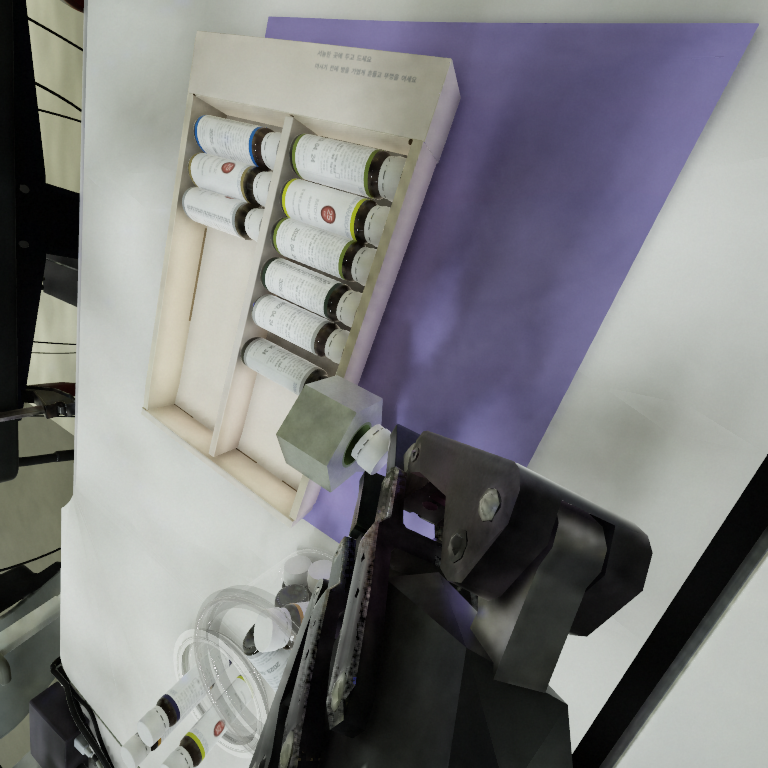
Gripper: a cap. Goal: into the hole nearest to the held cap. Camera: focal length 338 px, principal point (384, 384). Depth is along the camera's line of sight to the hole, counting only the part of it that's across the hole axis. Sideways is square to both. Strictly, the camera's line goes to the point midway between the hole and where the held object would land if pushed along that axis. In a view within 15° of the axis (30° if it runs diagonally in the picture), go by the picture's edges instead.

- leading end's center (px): (365, 440)
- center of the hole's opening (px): (357, 444)
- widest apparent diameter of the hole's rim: 46 px
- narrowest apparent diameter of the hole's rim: 14 px
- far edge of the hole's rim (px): (363, 448)
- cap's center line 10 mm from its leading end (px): (380, 453)
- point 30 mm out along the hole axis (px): (409, 474)
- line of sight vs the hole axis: 71.2°
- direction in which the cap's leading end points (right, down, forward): [-0.74, -0.60, 0.30]
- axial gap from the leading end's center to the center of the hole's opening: 3.8 mm
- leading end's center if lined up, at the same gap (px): (363, 448)
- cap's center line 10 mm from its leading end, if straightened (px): (383, 449)
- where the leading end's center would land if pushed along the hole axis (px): (359, 436)
